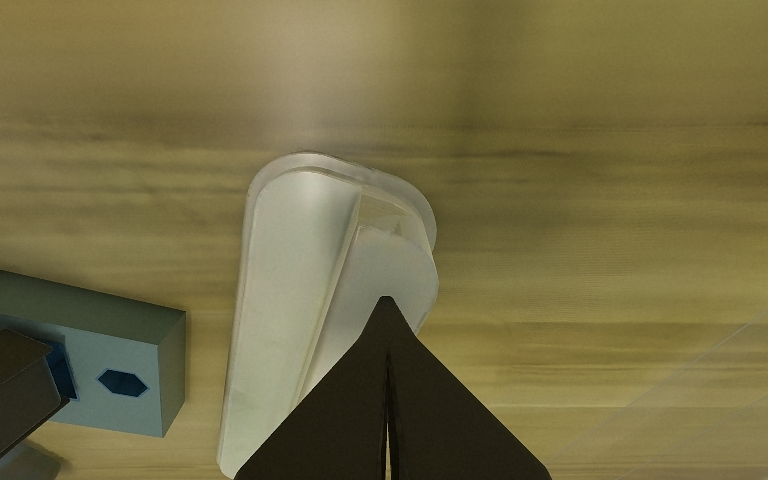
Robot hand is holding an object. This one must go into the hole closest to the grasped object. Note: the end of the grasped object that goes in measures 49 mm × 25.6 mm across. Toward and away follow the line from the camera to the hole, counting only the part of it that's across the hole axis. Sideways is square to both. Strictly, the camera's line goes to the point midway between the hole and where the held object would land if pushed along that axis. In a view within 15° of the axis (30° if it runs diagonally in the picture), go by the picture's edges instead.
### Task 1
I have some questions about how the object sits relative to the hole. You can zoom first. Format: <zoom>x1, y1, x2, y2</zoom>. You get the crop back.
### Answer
<zoom>0, 270, 150, 420</zoom>
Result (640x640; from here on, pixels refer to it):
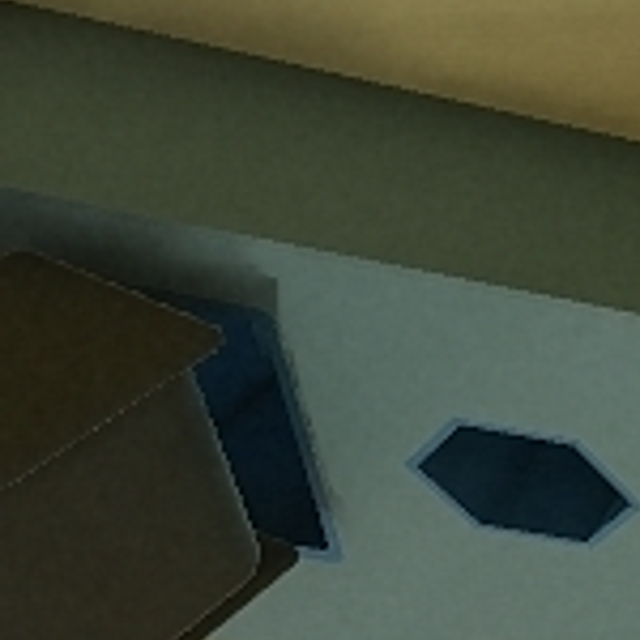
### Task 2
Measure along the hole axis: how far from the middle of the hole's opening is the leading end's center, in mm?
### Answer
2.4 mm
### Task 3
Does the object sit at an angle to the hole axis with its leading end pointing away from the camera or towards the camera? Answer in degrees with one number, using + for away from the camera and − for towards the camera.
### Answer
-7
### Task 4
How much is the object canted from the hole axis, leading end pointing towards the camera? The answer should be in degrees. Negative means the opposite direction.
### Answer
7
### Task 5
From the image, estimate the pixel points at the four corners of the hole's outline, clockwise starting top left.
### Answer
x=4, y=273, x=261, y=322, x=330, y=551, x=111, y=516
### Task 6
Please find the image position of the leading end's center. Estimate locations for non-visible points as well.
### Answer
x=185, y=405
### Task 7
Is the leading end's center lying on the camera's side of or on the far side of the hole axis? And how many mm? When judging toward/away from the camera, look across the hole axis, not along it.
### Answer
Camera's side, 9.8 mm
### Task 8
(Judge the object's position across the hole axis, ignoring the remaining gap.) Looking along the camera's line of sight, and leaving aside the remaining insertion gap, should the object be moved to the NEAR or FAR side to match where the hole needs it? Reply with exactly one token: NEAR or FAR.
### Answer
FAR
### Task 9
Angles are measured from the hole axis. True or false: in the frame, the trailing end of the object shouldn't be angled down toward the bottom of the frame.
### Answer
False
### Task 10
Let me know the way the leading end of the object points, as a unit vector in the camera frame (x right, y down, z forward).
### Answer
[0.19, -0.45, 0.88]
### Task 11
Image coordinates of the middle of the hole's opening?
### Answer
x=182, y=425
